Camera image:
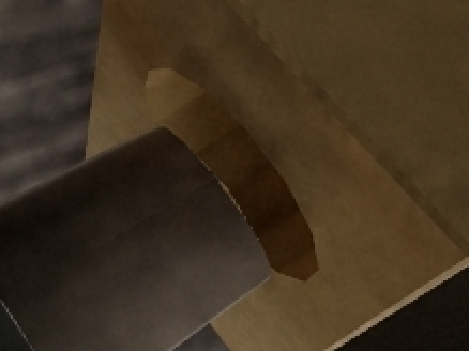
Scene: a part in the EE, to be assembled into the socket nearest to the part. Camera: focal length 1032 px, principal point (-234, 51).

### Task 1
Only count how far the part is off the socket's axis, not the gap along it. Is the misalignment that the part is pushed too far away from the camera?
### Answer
No
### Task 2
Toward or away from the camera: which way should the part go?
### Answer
Away from the camera
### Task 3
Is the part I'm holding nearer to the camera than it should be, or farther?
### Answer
It's nearer than it should be.
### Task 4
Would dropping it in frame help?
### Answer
No
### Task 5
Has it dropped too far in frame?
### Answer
Yes
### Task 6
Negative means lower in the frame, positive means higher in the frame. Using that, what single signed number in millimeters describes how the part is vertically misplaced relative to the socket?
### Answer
-2 mm
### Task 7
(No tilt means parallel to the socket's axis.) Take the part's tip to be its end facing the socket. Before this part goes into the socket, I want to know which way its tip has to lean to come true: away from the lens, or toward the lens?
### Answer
Away from the lens
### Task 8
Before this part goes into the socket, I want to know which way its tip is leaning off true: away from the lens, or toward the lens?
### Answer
Toward the lens
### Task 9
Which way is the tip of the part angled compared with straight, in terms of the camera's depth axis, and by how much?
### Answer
Toward the camera, 6°
